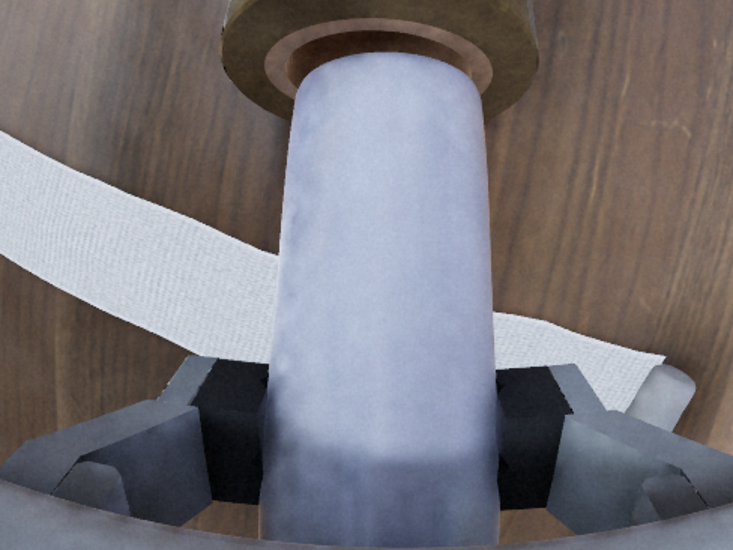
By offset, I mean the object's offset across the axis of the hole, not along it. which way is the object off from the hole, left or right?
right
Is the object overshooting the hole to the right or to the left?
right
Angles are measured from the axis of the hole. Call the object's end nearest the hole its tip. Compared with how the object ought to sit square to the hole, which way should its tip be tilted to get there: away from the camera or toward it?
Toward it
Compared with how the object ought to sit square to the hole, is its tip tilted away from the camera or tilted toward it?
Away from the camera
